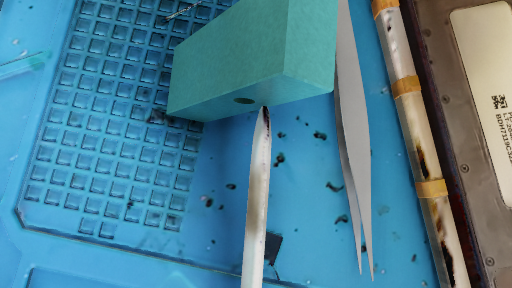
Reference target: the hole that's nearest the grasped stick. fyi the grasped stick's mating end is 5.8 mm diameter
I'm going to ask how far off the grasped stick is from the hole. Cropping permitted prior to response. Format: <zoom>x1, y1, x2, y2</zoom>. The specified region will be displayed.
<zoom>200, 80, 310, 190</zoom>
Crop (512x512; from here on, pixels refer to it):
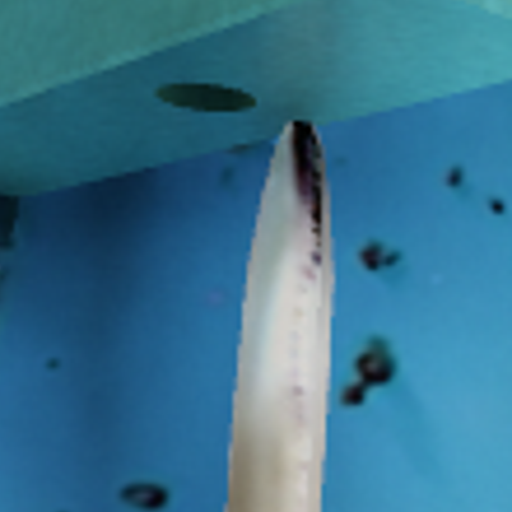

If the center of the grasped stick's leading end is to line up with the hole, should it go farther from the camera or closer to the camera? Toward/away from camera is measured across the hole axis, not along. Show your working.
Leading end at (301, 124), hole at (205, 97)
Gap along the axis ≈ 0.4 mm
Pushed straight in, it lands at (301, 118)
Its miss has a component of 12.1 px farther from the camera
Scale that way ≈ 3.95 px/mm
Offset = 12.1 / 3.95 = 3.1 mm
Final answer: closer

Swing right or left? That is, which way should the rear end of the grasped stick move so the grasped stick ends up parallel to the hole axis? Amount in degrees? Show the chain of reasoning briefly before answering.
Leading end at (301, 124)
20 mm back along its center line: (278, 422)
If it were straight, that would be at (276, 422)
The difference has a component of 2.4 px right
At about 15.32 px/mm, that's 2.4 / 15.32 = 0.2 mm
Its rear end leans asin(0.2 / 20) = 1° that way, so its leading end points left
Final answer: left, 1°
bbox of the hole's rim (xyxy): [154, 83, 256, 112]
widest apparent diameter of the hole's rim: 102 px
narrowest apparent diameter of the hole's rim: 27 px
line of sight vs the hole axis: 75°
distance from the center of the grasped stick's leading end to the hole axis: 7.1 mm
